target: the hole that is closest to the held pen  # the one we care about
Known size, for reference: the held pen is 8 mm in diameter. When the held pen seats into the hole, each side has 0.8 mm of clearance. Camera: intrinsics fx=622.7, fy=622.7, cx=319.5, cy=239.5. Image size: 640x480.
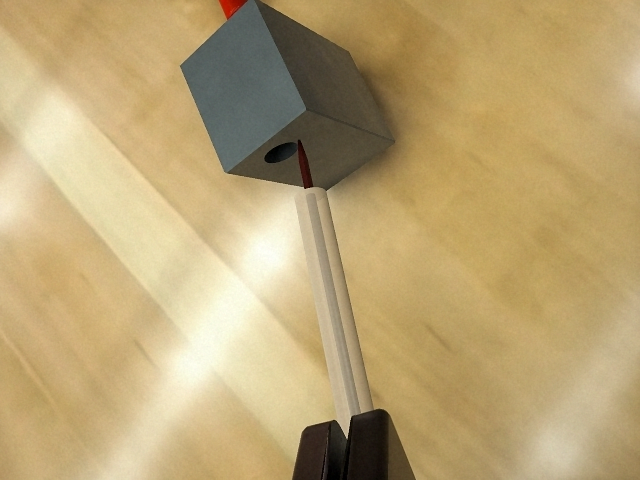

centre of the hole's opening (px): (281, 152)
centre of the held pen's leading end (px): (299, 140)
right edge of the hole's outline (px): (298, 145)
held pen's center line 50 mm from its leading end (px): (337, 328)
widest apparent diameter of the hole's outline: 37 px
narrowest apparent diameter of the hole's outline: 16 px
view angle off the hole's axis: 65°
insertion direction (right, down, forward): [-0.40, -0.87, 0.28]
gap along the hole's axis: 1.3 mm
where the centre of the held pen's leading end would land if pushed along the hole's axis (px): (297, 136)

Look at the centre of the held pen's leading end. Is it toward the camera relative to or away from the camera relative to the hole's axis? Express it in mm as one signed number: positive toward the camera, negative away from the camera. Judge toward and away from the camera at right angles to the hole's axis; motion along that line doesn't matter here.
5.1

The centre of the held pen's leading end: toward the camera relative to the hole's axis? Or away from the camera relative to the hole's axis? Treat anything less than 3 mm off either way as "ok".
toward

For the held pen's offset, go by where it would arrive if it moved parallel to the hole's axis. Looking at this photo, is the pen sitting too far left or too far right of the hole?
It's sitting too far right.

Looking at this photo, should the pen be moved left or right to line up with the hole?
It should be moved left.

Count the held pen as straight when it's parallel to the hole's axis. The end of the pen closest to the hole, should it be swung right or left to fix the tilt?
It should be swung left.

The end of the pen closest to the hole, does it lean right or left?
It leans right.

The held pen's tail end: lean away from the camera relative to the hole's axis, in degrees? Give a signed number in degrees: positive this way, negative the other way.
-7

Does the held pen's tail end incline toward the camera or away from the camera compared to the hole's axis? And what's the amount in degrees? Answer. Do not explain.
toward, 7°
